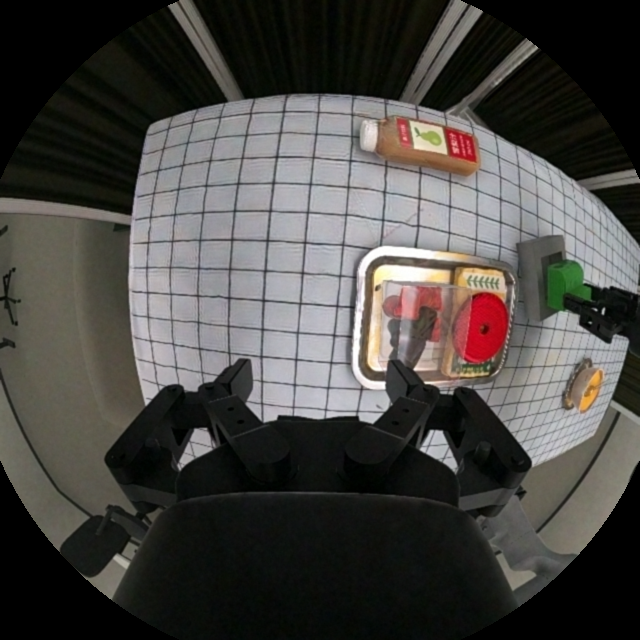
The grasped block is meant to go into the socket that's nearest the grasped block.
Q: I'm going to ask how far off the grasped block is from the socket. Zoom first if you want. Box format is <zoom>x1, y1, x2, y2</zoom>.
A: <zoom>520, 230, 630, 340</zoom>
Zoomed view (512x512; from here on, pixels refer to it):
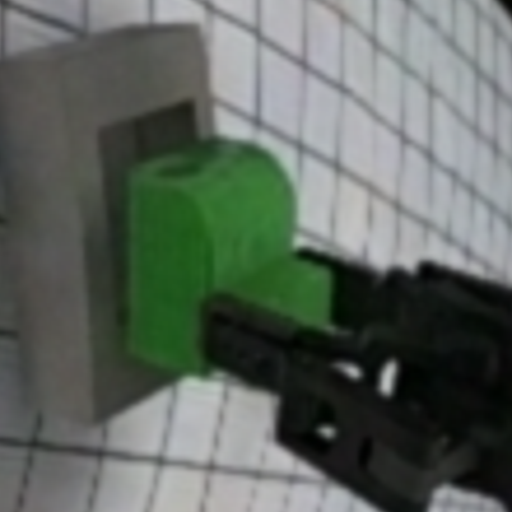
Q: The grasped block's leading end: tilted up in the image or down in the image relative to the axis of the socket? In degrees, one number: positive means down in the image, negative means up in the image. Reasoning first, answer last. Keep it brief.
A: Leading end at (174,241)
50 mm back along its center line: (285,278)
If it were straight, that would be at (284,259)
The difference has a component of 18.7 px down in the image
At about 3.25 px/mm, that's 18.7 / 3.25 = 5.8 mm
Its tail end leans asin(5.8 / 50) = 7° that way, so its leading end points up in the image
Answer: -7
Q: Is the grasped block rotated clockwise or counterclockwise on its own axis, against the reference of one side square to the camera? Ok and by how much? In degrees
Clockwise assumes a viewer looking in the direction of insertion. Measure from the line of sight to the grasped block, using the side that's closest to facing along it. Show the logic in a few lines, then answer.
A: Across its leading end, its midline runs from (171,329) to (173,150)
Square to the camera, that would run from (155,332) to (188,150)
So it's rolled about 21° counterclockwise
Answer: 21 deg counterclockwise
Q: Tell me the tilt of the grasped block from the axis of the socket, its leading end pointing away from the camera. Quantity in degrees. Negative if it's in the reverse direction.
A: -3
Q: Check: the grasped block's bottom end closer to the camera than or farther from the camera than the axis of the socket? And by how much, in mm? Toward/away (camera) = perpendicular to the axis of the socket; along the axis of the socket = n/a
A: Unclear from this view: probably between 6.0 mm closer and 8.0 mm farther. I'd look again from closer, or from another side.
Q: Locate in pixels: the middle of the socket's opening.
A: (159,209)
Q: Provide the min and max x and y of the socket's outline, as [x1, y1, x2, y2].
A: [95, 97, 211, 328]
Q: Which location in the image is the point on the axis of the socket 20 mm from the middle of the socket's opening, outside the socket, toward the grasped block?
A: (201,214)
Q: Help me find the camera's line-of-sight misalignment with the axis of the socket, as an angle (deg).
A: 55
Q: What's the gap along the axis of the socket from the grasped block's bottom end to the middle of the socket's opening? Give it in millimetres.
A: 6.5 mm
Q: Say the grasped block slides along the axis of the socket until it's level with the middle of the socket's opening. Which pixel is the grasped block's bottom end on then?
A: (160,239)
